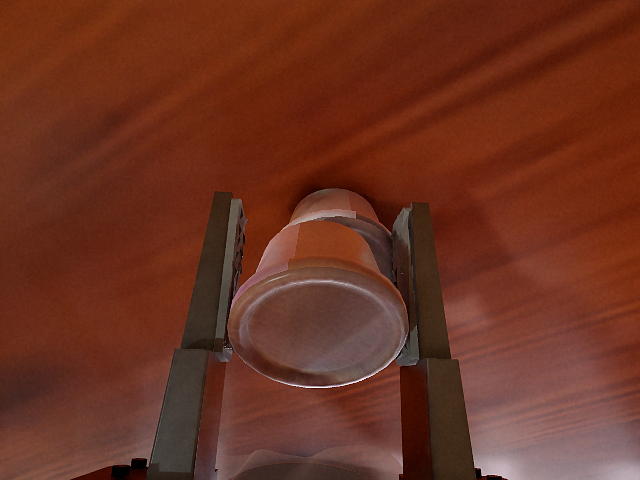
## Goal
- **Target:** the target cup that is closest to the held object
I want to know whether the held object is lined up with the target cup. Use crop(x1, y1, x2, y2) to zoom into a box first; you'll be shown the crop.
crop(170, 120, 470, 420)
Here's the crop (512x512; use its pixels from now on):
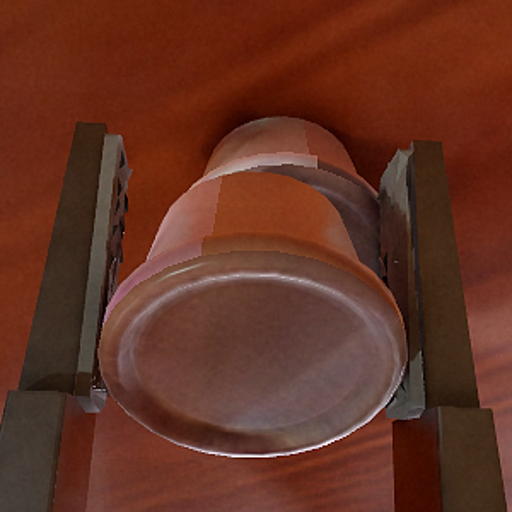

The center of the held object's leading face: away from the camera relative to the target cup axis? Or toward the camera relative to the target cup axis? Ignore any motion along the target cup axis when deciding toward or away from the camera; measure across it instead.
Toward

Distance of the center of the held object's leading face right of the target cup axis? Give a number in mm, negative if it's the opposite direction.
-4.8

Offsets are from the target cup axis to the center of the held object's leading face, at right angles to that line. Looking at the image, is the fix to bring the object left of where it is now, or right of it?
The fix is to bring it right.

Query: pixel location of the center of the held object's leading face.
(252, 244)

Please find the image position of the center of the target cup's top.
(281, 261)

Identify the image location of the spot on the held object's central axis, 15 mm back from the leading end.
(252, 312)

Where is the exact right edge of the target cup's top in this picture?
(397, 262)

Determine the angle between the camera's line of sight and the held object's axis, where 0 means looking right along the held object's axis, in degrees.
40.8

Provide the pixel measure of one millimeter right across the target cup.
5.6

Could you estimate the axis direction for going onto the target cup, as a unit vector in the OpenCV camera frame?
[0.01, -0.62, 0.78]

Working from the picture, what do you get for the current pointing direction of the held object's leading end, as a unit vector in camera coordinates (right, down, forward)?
[0.00, -0.61, 0.79]

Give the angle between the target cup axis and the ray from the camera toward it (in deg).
42.8

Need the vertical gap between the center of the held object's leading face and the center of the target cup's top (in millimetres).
8.1

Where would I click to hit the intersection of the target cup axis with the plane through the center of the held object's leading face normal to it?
(281, 294)

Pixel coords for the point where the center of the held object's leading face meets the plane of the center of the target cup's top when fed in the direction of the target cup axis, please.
(253, 212)

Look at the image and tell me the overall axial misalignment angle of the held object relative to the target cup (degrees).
1.3
